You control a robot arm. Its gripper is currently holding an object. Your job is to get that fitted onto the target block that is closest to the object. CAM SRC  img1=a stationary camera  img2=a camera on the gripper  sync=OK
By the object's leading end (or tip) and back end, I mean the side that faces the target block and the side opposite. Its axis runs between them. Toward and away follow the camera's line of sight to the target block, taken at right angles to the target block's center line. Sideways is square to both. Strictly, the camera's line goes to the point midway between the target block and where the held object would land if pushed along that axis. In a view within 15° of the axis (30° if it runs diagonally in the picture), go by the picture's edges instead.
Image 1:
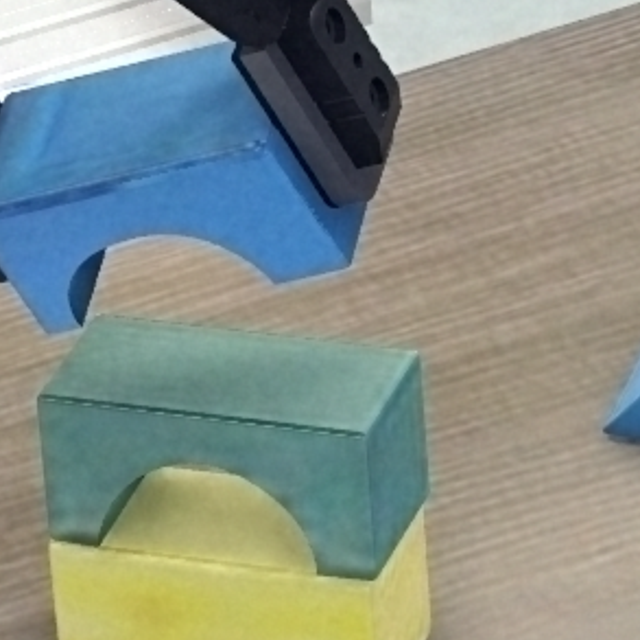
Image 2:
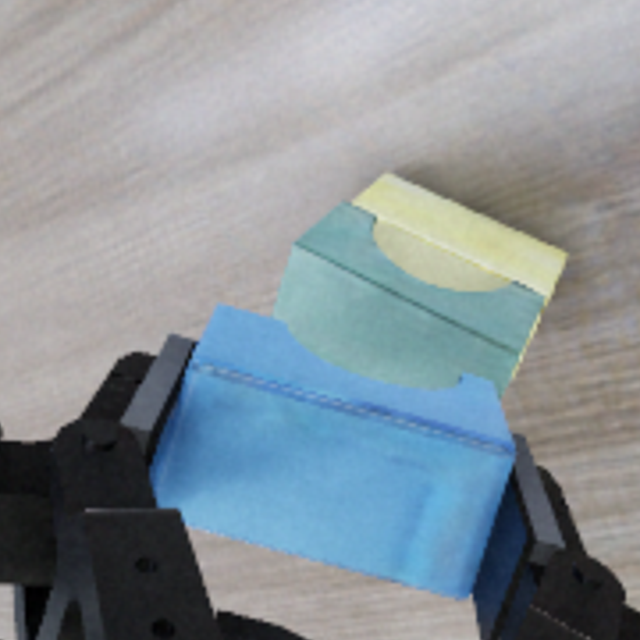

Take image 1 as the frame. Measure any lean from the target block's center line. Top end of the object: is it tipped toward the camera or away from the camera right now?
toward
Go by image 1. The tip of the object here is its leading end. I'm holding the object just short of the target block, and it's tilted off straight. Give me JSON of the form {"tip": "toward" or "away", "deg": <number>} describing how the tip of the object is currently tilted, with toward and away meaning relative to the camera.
{"tip": "away", "deg": 10}
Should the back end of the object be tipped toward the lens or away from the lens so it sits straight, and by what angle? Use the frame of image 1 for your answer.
Away from the lens, 10°
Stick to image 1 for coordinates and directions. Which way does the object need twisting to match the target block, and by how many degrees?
Clockwise, 2°
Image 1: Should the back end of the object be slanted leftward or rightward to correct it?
It should be slanted rightward.
